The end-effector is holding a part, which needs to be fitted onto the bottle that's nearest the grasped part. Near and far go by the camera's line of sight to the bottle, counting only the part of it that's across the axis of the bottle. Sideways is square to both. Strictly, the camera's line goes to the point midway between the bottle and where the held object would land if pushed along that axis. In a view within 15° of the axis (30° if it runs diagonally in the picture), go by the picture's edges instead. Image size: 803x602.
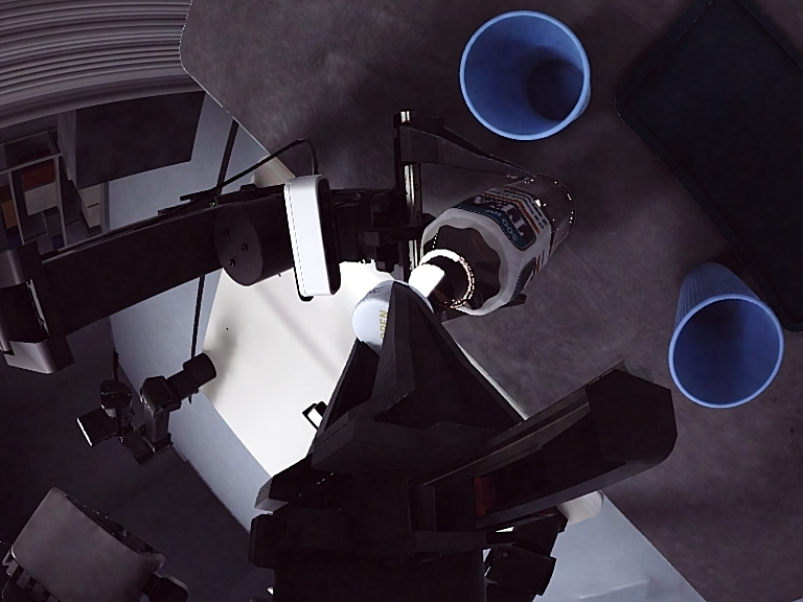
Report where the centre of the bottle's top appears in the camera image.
[430, 289]

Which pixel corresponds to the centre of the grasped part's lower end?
[400, 311]

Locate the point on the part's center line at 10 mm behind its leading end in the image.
[390, 325]

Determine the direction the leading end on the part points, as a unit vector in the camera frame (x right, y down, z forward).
[0.42, -0.50, 0.76]

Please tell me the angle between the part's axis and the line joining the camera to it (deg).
42

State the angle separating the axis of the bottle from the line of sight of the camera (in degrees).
37

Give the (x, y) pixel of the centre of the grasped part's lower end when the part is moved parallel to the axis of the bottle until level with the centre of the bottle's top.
[431, 290]

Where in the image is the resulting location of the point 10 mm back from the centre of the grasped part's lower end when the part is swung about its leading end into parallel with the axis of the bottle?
[386, 321]

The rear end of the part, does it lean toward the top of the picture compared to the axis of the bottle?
No

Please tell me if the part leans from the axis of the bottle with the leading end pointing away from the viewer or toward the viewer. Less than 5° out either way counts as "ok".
ok

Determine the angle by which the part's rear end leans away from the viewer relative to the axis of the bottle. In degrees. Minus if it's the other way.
-2
